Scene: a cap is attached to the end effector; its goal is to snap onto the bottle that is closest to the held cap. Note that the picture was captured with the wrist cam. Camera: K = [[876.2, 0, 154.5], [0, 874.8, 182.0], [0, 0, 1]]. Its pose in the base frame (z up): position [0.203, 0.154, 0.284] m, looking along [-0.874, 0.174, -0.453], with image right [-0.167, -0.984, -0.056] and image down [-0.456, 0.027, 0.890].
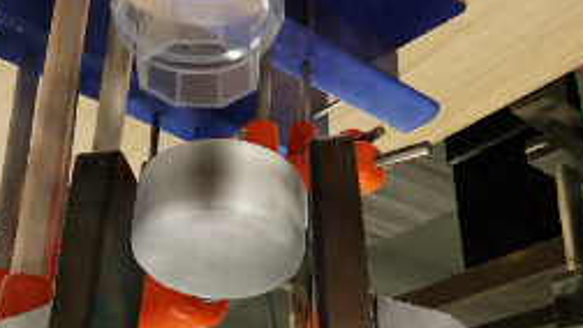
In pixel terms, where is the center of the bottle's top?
[198, 75]

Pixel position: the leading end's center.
[220, 194]

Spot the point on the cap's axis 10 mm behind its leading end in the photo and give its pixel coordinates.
[217, 247]

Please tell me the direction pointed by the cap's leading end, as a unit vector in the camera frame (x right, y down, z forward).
[0.10, -0.79, 0.60]

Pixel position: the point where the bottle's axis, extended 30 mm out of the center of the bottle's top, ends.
[191, 238]

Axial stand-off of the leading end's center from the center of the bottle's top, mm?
22.4 mm

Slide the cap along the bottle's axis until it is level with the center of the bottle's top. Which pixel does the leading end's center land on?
[223, 74]

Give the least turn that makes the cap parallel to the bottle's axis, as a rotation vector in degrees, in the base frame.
[1, -10, 0]

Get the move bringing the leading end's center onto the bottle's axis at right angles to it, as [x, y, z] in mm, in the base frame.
[0.2, 4.2, 0.0]

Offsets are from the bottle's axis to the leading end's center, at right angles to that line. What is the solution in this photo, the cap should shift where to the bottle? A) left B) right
A

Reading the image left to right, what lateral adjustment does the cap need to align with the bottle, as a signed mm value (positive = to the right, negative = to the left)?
-4.2 mm

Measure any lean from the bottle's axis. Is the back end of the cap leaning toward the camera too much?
Yes

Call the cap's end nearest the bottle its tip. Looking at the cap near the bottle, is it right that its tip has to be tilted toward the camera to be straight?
Yes

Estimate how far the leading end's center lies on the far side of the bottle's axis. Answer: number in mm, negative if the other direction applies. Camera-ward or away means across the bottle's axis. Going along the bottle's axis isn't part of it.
-0.3

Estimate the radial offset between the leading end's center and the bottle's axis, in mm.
4.2 mm
